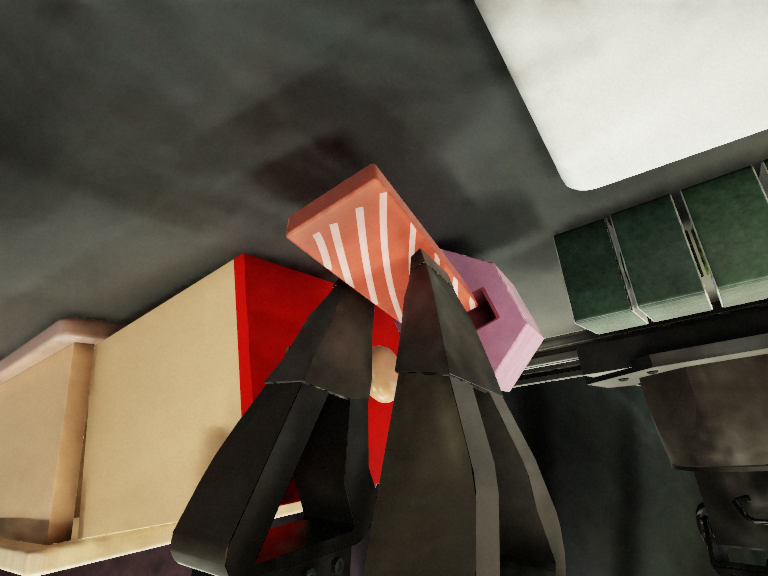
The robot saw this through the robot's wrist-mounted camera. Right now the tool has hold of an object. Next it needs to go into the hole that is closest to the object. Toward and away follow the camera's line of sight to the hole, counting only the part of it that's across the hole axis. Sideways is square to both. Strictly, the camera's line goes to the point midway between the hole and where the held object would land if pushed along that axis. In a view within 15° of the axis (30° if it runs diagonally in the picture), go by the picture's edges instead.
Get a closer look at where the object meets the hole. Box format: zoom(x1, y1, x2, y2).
zoom(220, 150, 540, 470)
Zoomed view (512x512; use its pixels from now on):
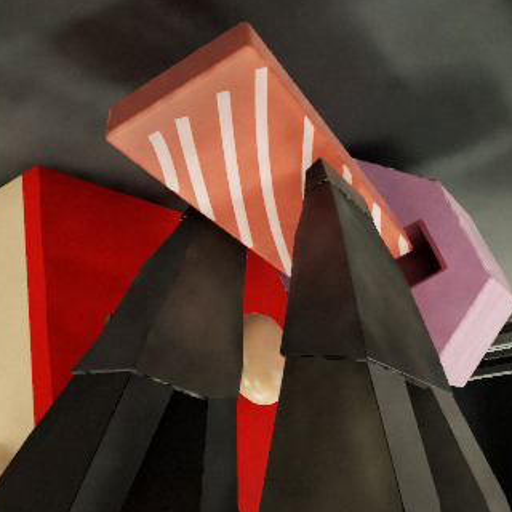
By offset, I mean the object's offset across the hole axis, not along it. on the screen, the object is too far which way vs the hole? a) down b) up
b
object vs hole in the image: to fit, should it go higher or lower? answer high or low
low
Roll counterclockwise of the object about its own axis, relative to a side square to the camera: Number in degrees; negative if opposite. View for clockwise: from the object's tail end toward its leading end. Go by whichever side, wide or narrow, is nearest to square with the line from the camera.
-19
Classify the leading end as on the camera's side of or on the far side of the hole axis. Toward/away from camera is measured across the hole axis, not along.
Far side
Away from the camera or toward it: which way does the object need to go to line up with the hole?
toward
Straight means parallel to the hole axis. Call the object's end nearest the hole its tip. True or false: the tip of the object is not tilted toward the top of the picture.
True
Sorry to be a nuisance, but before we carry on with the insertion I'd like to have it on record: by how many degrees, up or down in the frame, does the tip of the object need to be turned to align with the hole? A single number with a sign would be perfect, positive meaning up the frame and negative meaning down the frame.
+7°
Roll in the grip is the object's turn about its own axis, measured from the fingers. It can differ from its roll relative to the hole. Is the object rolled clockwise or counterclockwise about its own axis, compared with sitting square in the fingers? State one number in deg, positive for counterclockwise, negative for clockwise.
26
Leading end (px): (358, 259)
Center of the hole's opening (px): (376, 275)
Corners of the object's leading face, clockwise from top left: (306, 267), (398, 218), (414, 249), (318, 299)
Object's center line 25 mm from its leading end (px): (317, 219)
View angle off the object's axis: 27°
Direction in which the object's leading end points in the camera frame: [0.44, 0.36, 0.82]
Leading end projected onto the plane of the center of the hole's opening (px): (360, 260)
